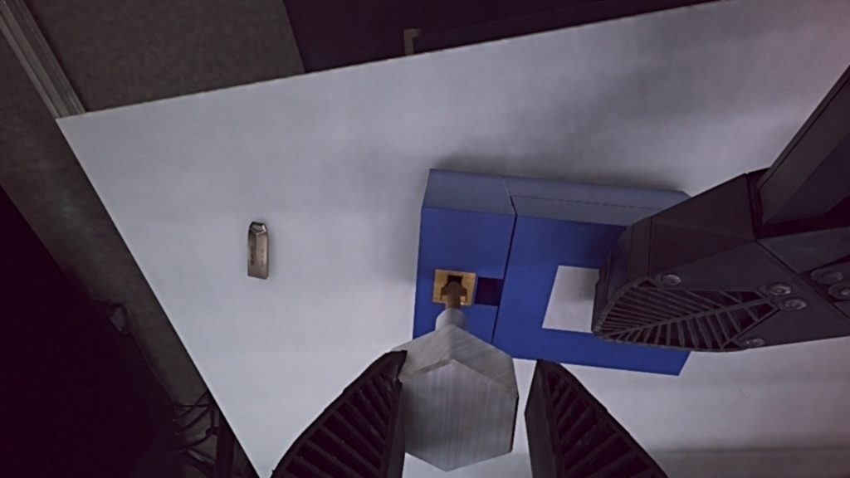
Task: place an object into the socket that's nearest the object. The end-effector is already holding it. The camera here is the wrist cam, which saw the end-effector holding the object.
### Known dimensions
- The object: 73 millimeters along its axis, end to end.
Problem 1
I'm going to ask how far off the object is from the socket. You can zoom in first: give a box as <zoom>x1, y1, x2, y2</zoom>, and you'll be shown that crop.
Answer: <zoom>380, 230, 510, 360</zoom>
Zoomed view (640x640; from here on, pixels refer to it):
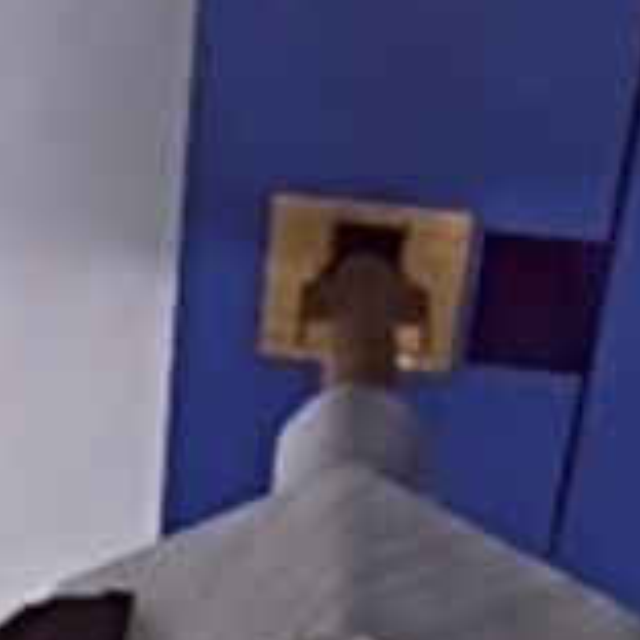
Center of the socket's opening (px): (363, 286)
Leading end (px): (366, 267)
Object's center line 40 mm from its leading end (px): (352, 554)
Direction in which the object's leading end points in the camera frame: [0.09, -0.40, 0.91]
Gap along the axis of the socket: 2.7 mm
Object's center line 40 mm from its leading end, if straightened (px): (360, 587)
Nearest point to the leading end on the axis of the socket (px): (362, 304)
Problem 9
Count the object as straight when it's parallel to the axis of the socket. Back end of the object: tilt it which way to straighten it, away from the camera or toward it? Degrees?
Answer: Away from the camera, 4°
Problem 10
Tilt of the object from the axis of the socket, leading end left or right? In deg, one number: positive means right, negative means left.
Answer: 1
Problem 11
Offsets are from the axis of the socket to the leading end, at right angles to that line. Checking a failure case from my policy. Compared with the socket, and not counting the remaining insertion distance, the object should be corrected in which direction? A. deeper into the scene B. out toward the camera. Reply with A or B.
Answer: A
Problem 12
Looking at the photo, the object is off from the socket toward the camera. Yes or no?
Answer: Yes
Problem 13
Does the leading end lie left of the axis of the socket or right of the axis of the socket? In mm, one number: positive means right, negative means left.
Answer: 0.3
